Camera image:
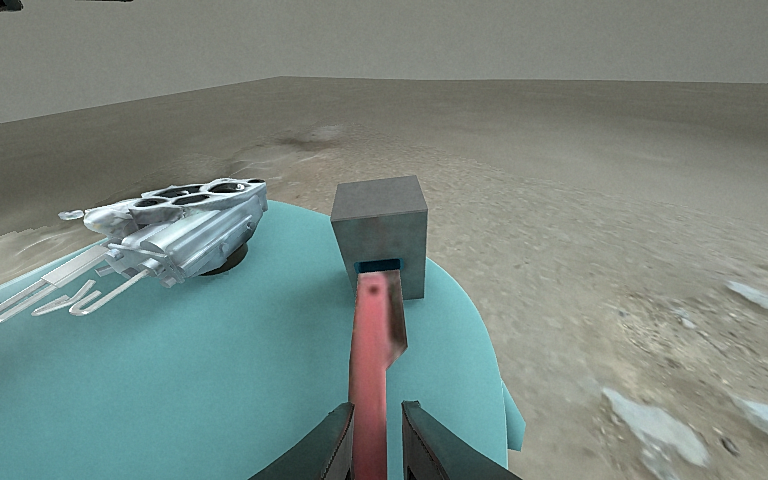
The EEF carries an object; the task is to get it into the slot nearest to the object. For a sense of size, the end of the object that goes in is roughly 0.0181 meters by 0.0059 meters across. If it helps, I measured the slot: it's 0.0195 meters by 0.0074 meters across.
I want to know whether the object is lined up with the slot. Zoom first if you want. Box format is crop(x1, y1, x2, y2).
crop(250, 210, 520, 480)
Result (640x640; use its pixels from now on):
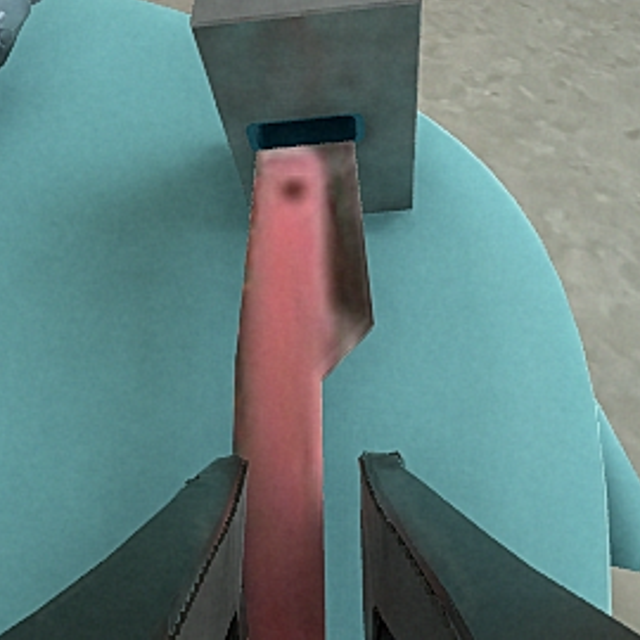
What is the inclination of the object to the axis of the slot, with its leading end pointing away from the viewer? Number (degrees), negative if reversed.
-7
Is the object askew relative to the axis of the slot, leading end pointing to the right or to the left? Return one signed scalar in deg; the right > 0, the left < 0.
0
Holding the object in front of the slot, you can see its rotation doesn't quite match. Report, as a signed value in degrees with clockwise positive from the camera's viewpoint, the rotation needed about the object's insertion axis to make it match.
-4 degrees
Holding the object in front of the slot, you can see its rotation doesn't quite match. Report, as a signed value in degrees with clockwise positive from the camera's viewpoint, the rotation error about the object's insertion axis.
+4 degrees
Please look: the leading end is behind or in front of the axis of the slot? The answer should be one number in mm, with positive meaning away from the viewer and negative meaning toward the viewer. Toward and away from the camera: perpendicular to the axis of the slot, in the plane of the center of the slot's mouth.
-2
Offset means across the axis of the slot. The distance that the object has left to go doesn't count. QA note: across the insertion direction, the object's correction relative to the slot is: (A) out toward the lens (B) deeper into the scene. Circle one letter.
B
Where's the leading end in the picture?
(305, 148)
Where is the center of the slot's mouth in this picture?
(306, 132)
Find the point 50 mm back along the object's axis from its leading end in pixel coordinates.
(317, 506)
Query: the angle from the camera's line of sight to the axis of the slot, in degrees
49 deg
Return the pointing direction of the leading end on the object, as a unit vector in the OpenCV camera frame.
[-0.04, -0.75, 0.66]
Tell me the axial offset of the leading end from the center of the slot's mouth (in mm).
5 mm
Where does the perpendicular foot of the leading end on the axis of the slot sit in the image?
(306, 154)
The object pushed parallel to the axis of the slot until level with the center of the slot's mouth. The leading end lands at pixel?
(304, 127)
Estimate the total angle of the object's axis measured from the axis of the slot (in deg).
7 deg
